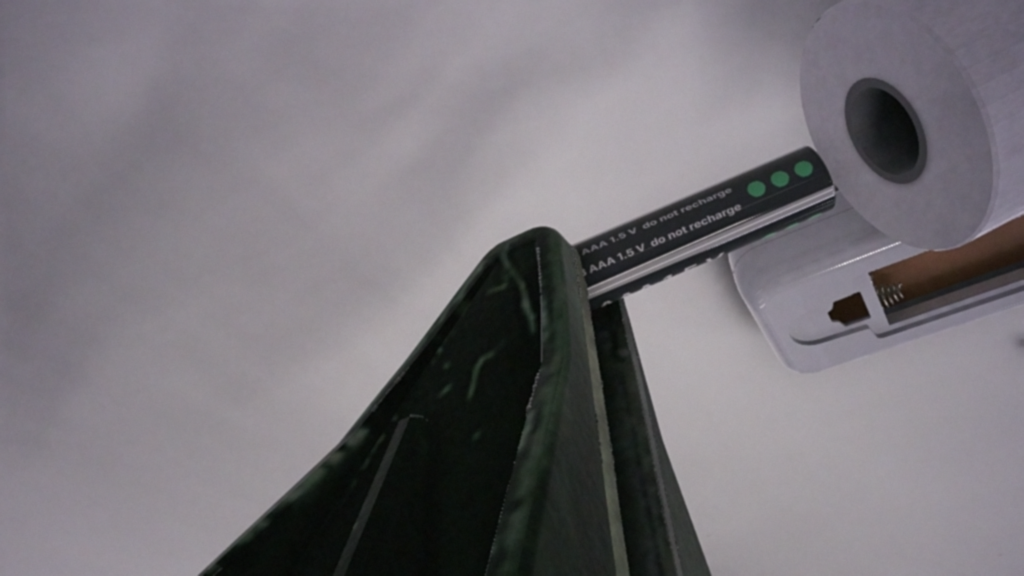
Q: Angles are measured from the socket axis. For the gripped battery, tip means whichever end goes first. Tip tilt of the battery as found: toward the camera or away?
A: As found, the tip is tilted 9.5° toward the camera.

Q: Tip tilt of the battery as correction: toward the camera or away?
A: As correction, the tip should be tilted 9.5° away from the camera.

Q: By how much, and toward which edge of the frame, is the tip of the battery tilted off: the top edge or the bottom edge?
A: 3.9° toward the bottom edge

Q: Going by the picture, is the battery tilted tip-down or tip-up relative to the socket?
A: tip-down

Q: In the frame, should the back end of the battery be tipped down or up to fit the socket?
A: down

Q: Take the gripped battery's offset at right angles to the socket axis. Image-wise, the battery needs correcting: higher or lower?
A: Higher

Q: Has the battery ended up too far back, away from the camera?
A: No
